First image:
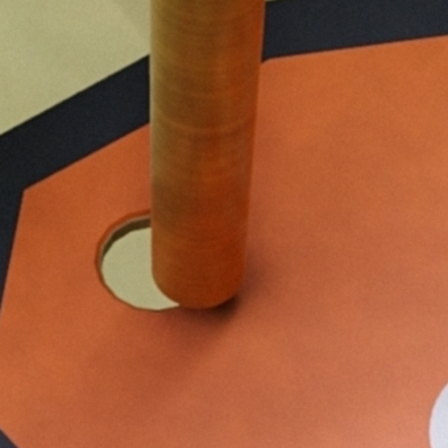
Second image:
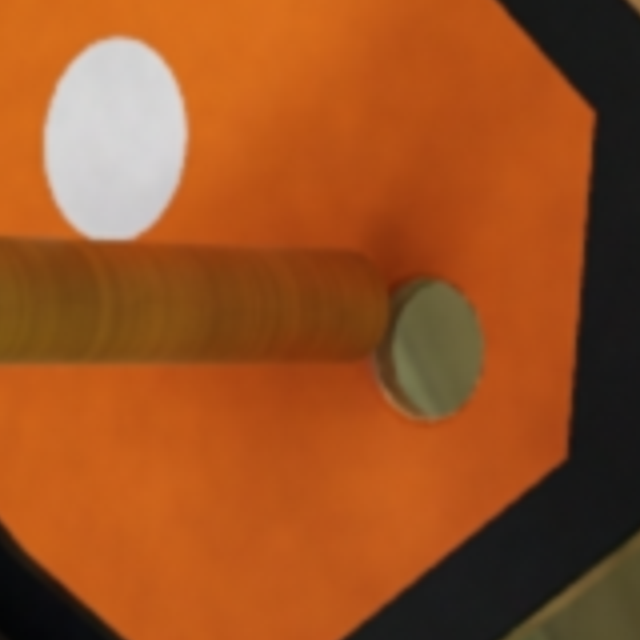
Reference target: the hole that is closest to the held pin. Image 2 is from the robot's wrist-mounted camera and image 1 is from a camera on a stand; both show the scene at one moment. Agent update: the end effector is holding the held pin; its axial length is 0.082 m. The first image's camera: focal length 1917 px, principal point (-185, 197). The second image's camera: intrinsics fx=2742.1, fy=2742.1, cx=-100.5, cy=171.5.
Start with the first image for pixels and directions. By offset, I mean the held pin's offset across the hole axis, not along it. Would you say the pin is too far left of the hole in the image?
No
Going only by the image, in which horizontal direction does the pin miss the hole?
Rightward
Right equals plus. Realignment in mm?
-3.8 mm
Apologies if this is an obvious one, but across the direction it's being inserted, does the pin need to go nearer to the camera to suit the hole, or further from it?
further
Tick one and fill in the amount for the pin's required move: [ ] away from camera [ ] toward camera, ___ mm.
Away from camera, 3.0 mm
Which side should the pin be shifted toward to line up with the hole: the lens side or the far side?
the far side
